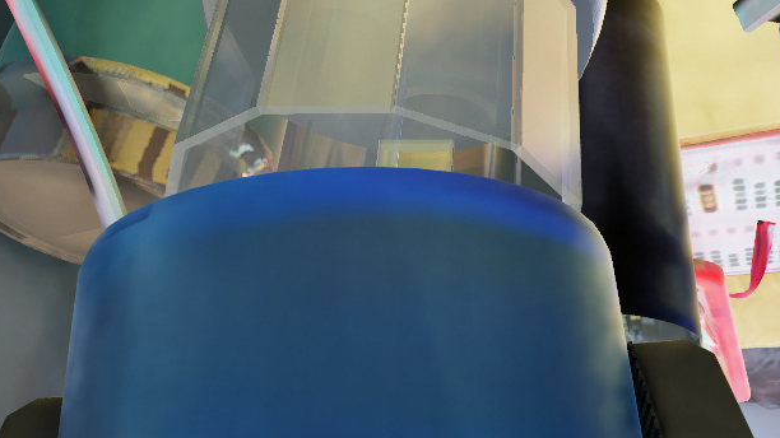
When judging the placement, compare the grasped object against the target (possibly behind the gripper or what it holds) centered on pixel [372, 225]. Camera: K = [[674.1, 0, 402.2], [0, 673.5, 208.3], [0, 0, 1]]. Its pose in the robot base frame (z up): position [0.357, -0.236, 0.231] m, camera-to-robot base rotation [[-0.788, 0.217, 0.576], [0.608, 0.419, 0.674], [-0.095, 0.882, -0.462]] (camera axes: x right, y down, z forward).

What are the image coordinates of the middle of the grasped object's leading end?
x=353, y=286
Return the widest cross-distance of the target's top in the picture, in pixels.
417 px
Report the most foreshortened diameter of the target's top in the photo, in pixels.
190 px
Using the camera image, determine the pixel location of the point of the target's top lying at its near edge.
x=390, y=106
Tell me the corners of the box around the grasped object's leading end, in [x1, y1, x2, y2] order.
[81, 164, 606, 347]
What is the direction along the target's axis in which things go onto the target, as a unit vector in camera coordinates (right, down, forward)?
[0.09, -0.88, 0.46]
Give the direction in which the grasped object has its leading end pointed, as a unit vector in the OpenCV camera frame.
[-0.06, -0.90, 0.43]
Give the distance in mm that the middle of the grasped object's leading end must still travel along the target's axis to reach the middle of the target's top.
10.3 mm
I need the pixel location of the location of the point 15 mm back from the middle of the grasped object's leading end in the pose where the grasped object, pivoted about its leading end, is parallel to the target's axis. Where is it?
x=336, y=406
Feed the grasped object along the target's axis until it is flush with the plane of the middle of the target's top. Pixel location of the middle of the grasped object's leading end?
x=363, y=214
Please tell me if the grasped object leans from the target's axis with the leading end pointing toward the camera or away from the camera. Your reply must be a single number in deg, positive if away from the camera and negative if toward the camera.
-1.2
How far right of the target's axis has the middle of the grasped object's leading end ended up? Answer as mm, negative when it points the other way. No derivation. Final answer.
-1.4
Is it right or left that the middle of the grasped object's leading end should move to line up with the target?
Right
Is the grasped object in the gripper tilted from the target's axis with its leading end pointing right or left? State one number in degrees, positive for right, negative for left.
-8.9
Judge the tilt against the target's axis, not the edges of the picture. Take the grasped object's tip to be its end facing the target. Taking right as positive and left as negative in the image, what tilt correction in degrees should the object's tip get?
8.9°
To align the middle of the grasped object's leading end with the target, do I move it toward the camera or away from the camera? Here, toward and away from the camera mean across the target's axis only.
Away
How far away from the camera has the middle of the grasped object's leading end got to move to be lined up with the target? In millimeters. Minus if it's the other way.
3.1
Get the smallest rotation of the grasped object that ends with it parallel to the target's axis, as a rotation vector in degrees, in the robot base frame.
[7, 6, 0]
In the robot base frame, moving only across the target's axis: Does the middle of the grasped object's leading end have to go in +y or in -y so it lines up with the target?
+y
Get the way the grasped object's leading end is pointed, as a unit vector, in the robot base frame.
[0.10, -0.12, -0.99]
